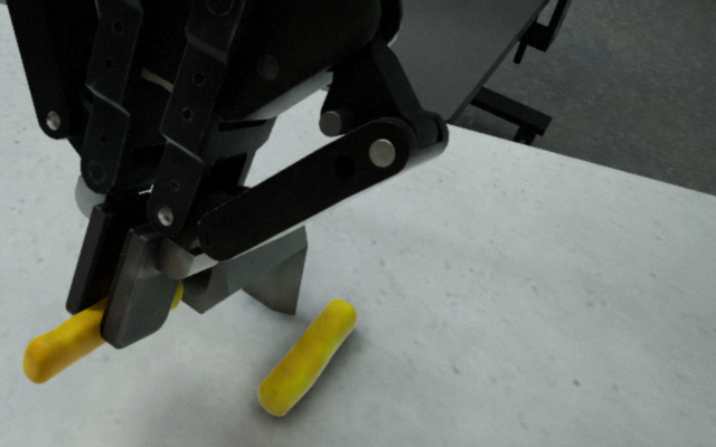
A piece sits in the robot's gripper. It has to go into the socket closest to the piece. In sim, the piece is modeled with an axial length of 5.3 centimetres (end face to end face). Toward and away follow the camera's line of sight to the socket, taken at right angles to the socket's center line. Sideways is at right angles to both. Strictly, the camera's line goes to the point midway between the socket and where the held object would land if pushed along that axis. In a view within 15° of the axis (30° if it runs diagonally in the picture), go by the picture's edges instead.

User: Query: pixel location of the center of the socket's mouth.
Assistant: [190, 268]
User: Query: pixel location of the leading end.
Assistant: [173, 286]
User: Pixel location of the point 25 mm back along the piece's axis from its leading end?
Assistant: [113, 319]
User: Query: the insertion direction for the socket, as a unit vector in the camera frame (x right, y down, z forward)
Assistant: [0.47, -0.32, 0.82]
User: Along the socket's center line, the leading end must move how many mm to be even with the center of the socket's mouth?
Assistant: 2 mm
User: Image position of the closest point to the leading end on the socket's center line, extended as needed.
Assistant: [186, 271]
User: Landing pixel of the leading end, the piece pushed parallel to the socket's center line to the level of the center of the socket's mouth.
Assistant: [177, 284]
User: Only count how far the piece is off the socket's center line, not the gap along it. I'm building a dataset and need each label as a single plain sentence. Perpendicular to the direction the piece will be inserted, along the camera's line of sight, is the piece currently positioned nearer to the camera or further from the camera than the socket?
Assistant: It is positioned further from the camera.
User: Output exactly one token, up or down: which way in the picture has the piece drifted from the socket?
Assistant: down
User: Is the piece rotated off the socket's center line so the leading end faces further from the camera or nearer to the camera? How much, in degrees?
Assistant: nearer, 0.1 degrees
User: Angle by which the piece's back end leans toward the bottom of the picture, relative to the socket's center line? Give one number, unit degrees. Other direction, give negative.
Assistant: -1.0
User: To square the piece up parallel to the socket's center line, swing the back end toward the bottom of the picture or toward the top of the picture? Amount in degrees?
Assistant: down, 1.0 degrees
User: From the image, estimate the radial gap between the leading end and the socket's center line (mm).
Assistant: 9 mm
